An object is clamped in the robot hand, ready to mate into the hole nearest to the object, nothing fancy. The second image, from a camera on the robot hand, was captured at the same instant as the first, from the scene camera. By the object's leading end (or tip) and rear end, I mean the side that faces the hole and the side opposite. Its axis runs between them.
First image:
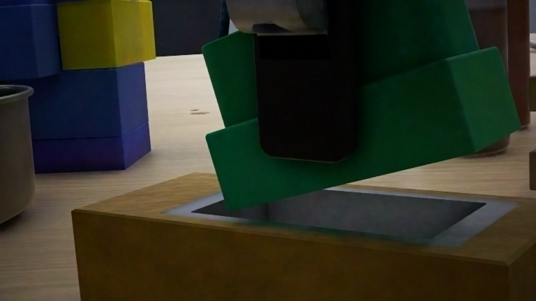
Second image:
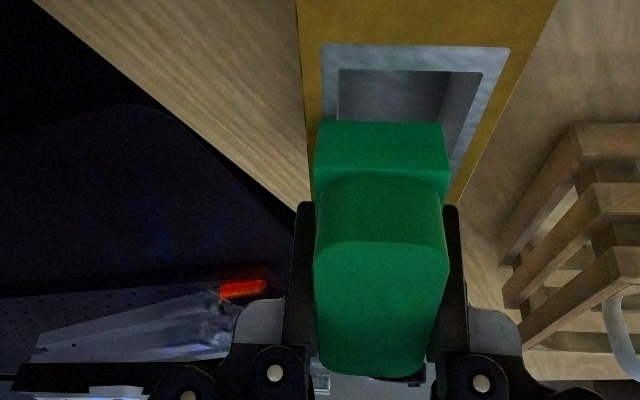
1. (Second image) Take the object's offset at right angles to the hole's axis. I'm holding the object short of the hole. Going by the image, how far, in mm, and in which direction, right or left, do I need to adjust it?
6.0 mm, right

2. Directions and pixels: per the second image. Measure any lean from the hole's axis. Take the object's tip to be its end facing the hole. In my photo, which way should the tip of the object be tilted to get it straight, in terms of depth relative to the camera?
Toward the camera

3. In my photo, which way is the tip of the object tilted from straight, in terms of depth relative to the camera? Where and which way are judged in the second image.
Away from the camera

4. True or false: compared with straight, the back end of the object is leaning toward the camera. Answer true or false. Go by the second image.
true

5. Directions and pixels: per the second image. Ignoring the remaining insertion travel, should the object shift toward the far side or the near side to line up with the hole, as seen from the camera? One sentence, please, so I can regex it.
It should shift toward the near side.

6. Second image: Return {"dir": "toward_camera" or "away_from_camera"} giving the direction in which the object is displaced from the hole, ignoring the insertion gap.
{"dir": "away_from_camera"}
